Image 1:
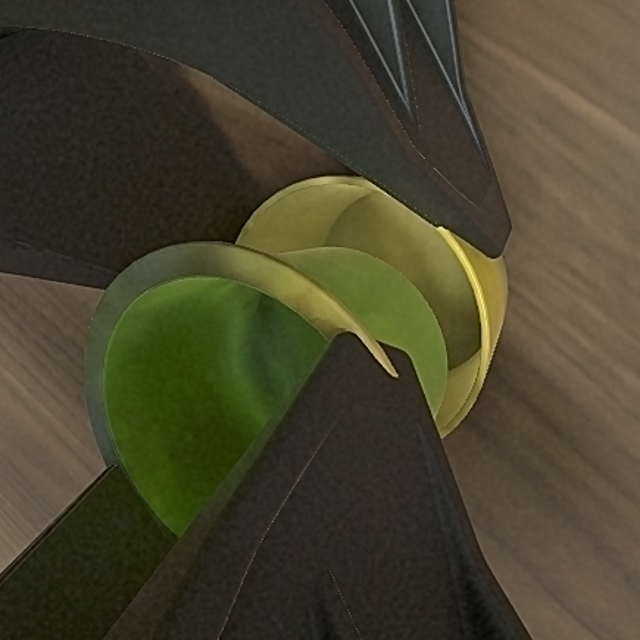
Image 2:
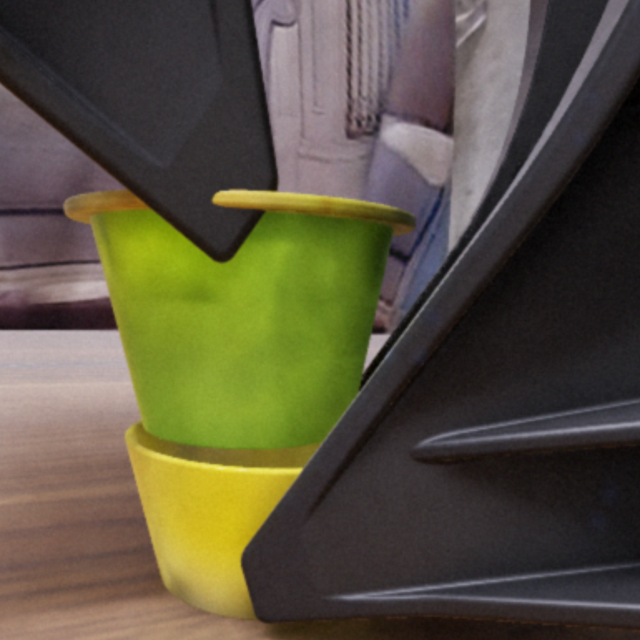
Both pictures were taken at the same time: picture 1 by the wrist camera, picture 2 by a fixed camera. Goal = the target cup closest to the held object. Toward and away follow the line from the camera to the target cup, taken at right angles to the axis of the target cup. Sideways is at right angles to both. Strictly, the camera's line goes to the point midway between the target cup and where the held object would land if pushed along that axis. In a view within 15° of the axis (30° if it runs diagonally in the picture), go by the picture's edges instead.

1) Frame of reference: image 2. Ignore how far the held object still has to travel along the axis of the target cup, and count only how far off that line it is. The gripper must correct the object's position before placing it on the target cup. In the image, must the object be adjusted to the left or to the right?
To the right

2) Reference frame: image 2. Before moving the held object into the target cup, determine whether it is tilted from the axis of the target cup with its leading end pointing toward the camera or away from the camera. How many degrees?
away, 0.4 degrees

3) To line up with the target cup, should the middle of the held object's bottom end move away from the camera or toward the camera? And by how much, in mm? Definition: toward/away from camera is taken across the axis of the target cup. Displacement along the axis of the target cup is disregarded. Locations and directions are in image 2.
toward, 3.2 mm
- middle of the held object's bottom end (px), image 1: (343, 354)
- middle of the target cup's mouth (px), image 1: (345, 325)
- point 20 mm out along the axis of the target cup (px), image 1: (285, 365)
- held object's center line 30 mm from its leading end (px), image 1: (249, 426)
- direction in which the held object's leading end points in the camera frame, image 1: [0.52, -0.31, 0.80]
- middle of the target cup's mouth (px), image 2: (271, 431)
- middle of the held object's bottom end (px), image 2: (249, 423)
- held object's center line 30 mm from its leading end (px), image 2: (246, 249)
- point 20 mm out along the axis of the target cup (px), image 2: (273, 318)
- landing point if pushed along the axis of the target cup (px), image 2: (249, 426)
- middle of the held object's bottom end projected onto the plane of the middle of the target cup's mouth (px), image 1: (345, 352)
